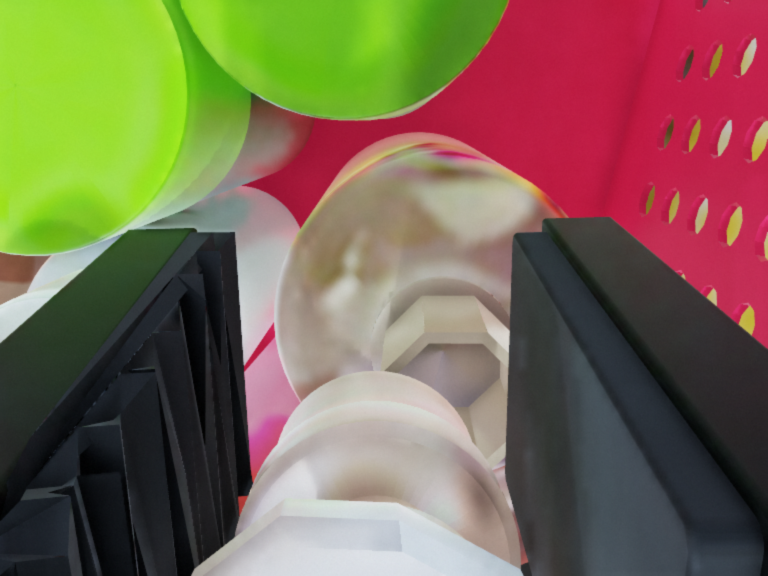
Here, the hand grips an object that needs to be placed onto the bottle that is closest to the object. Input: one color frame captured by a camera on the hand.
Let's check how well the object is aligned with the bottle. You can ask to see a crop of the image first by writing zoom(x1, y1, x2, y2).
zoom(120, 106, 590, 576)
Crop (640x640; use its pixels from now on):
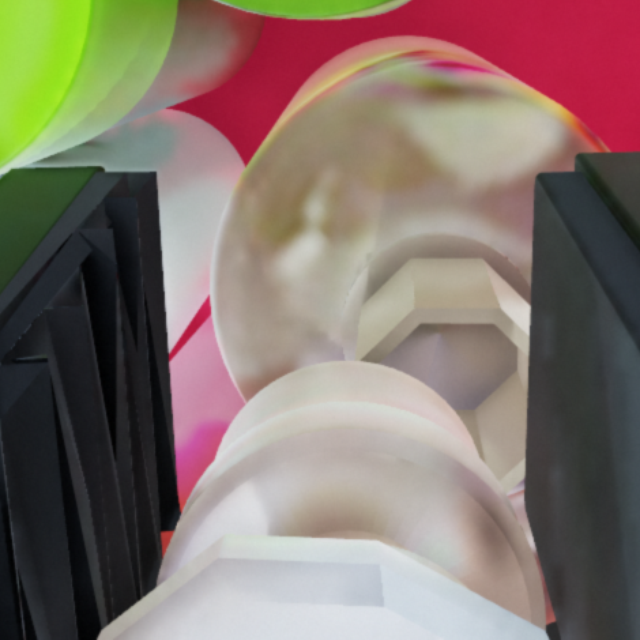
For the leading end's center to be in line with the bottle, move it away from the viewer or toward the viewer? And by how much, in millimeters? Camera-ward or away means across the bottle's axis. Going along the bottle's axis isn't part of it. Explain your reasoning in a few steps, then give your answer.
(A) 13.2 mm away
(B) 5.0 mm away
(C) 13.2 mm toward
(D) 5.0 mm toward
Leading end at [347, 497], bottle at [456, 409]
Gap along the axis ≈ 7.7 mm
Pushed straight on, it lands at [351, 462]
Its miss has a component of 51.2 px away from the viewer
Scale that way ≈ 10.28 px/mm
Offset = 51.2 / 10.28 = 5.0 mm
Final answer: D
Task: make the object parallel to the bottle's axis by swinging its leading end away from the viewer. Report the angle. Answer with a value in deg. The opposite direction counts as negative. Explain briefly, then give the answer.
Leading end at [347, 497]
20 mm back along its center line: [340, 584]
If it were straight, that would be at [335, 621]
The difference has a component of 35.3 px toward the viewer
At about 13.49 px/mm, that's 35.3 / 13.49 = 2.6 mm
Its rear end leans asin(2.6 / 20) = 7° that way, so its leading end points away from the viewer
Final answer: -7
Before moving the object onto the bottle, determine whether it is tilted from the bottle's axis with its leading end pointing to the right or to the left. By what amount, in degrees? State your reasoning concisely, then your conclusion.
Leading end at [347, 497]
20 mm back along its center line: [340, 584]
If it were straight, that would be at [335, 621]
The difference has a component of 6.4 px to the right
At about 14.72 px/mm, that's 6.4 / 14.72 = 0.4 mm
Its rear end leans asin(0.4 / 20) = 1° that way, so its leading end points to the left
Final answer: left, 1°
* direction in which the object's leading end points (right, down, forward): [0.01, -0.07, 1.00]
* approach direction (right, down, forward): [0.03, -0.20, 0.98]
